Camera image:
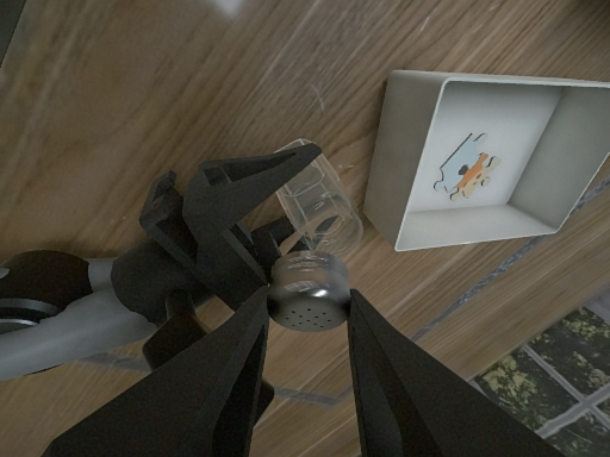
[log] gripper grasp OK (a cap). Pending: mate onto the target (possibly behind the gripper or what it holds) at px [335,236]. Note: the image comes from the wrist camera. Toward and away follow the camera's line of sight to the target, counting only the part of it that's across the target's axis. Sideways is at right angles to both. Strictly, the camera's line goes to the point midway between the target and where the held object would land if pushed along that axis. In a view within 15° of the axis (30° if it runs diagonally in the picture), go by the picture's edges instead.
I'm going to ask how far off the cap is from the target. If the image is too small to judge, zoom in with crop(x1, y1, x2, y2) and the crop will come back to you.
crop(130, 140, 360, 370)
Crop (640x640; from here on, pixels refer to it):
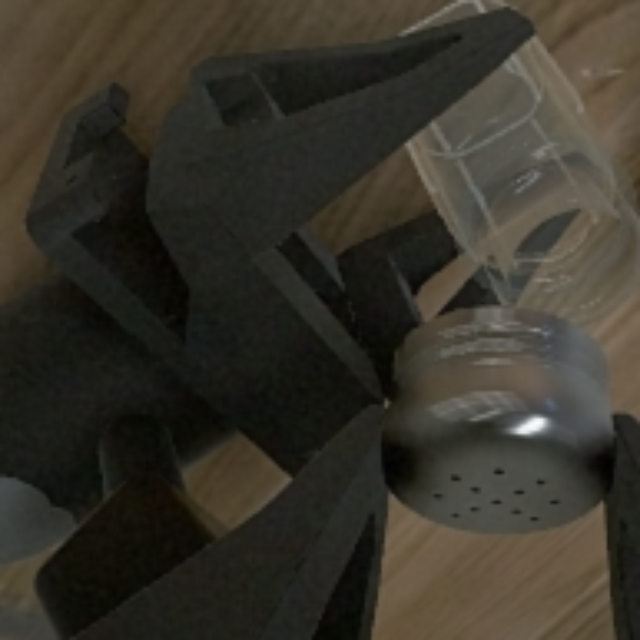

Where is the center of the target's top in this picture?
[573, 267]

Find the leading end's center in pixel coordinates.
[500, 372]

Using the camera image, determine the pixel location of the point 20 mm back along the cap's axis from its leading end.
[497, 493]

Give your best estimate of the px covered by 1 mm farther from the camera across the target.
4.2

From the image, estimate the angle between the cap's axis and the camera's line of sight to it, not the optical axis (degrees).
56°

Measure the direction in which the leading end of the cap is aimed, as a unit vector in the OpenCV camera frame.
[0.04, -0.73, 0.69]

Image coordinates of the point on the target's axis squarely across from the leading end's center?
[618, 344]

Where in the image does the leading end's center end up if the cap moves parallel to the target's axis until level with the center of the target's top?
[470, 289]

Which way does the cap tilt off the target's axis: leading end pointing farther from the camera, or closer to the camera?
closer

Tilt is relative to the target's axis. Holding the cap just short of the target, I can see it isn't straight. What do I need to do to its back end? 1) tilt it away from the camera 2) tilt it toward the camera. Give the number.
2

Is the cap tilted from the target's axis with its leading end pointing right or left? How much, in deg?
right, 19°

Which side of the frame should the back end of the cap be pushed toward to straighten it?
Right

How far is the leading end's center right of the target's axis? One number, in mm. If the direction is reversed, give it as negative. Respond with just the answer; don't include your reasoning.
-18.7

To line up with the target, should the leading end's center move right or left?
right
